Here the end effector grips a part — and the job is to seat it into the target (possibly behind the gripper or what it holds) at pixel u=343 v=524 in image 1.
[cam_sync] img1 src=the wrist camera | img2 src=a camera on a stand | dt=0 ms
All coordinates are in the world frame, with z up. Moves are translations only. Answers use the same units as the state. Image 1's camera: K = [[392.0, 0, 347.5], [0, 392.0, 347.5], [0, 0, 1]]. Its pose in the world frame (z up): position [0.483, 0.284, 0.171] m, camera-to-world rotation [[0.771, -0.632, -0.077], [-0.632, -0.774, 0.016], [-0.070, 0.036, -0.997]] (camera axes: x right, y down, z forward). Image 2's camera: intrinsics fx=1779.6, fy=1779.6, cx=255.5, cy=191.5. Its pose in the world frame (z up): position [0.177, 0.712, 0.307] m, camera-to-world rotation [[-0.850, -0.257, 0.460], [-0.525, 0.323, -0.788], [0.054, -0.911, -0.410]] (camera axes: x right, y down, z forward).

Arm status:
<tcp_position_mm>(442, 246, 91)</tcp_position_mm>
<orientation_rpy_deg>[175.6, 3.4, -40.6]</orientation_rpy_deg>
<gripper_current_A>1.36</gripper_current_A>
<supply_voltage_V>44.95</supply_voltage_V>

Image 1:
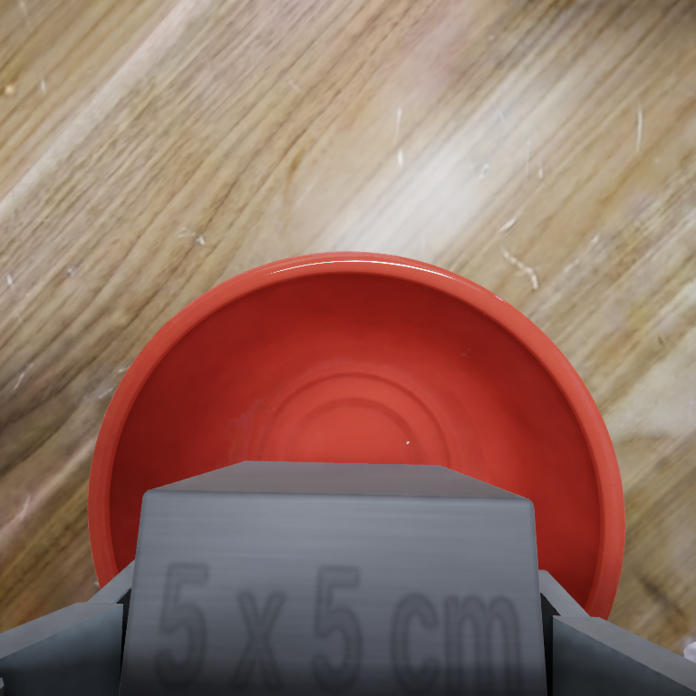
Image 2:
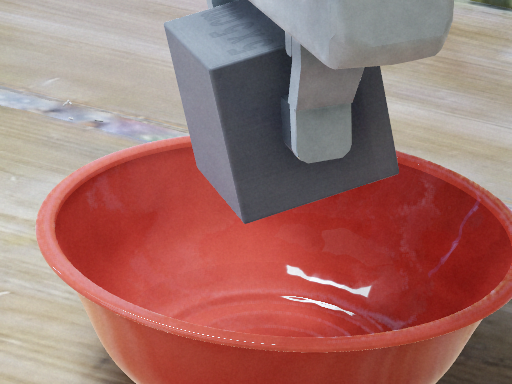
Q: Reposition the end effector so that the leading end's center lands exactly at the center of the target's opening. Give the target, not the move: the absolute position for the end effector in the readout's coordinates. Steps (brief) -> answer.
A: Now at (442, 246, 91)
Move by (1, 3, -18)
x: 442 + 1 = 443
y: 246 + 3 = 249
z: 91 - 18 = 73
So: (443, 249, 73)
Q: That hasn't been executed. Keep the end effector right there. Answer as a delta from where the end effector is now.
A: (0, 0, 0)
